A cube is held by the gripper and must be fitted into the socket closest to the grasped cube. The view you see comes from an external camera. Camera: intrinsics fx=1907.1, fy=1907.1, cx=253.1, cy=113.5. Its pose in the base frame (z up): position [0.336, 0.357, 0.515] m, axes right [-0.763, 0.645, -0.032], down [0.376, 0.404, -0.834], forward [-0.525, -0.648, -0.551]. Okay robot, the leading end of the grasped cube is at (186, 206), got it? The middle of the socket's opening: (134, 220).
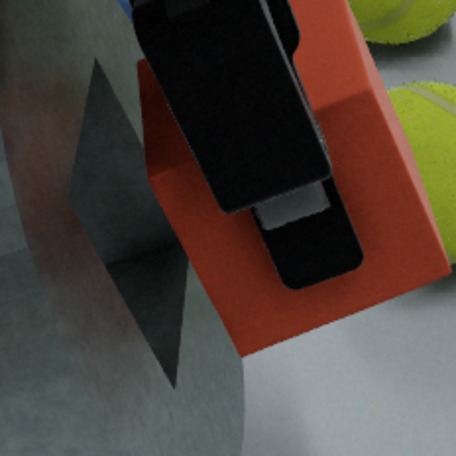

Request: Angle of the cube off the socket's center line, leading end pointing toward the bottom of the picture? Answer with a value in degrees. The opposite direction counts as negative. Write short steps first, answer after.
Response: Leading end at (186, 206)
50 mm back along its center line: (361, 137)
If it were straight, that would be at (363, 151)
The difference has a component of 14.6 px toward the top of the picture
At about 3.83 px/mm, that's 14.6 / 3.83 = 3.8 mm
Its back end leans asin(3.8 / 50) = 4° that way, so its leading end points toward the bottom of the picture
Answer: 4
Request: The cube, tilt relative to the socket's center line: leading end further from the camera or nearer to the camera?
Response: Nearer
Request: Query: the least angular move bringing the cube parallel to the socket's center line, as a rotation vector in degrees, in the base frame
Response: [-2, 2, -8]
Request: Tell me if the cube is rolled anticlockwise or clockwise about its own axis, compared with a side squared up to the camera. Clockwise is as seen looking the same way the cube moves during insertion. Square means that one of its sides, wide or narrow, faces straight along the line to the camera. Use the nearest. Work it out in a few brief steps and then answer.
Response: Across its leading end, its midline runs from (140, 116) to (230, 291)
Square to the camera, that would run from (144, 100) to (229, 313)
So it's rolled about 31° anticlockwise
Answer: Anticlockwise
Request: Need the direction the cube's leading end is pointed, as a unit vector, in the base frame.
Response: [0.79, -0.52, -0.34]
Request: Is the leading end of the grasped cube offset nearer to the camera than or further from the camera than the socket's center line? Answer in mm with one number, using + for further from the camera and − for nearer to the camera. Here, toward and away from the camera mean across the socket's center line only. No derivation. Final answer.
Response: -0.9
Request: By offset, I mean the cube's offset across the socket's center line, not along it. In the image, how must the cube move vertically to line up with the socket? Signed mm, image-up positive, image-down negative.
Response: +0.8 mm
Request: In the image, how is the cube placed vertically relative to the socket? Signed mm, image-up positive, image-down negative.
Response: -0.8 mm
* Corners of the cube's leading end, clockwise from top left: (135, 60), (221, 230), (240, 360), (145, 179)
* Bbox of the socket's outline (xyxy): [67, 55, 190, 391]
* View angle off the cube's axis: 81°
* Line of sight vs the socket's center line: 72°
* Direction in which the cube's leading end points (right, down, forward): [-0.92, 0.37, 0.11]
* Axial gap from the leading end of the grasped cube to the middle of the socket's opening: 15.3 mm
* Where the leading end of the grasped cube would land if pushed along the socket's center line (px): (134, 223)
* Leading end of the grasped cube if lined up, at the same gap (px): (186, 203)
